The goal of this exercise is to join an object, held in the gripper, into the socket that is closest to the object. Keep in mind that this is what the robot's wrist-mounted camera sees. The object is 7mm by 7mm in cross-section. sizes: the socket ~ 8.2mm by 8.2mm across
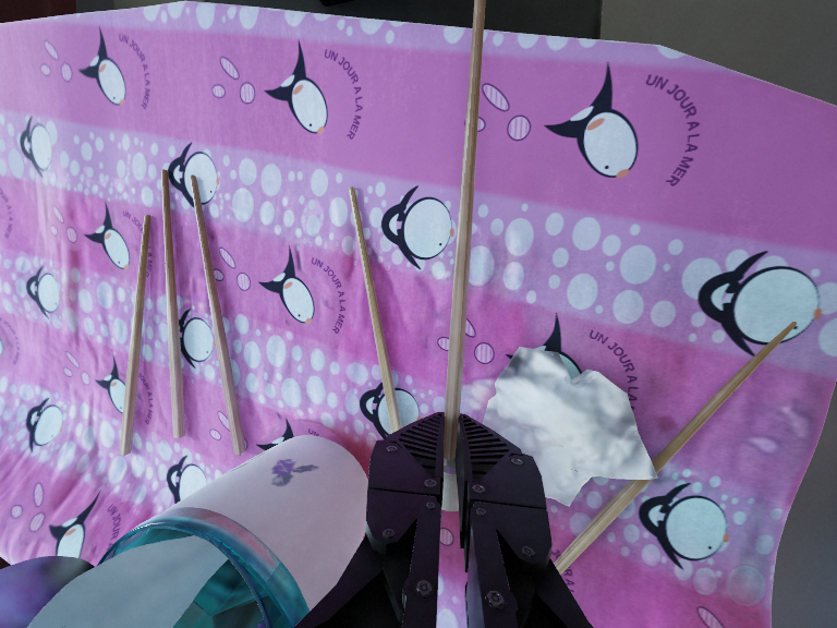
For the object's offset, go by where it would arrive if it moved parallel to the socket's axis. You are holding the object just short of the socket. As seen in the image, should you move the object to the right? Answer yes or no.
Yes
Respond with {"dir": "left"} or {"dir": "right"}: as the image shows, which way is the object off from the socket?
{"dir": "left"}
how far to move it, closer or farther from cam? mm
farther, 1.7 mm
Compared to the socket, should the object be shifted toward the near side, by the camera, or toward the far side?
Toward the far side, 1.7 mm.
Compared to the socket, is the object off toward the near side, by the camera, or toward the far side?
Toward the near side, 1.7 mm.
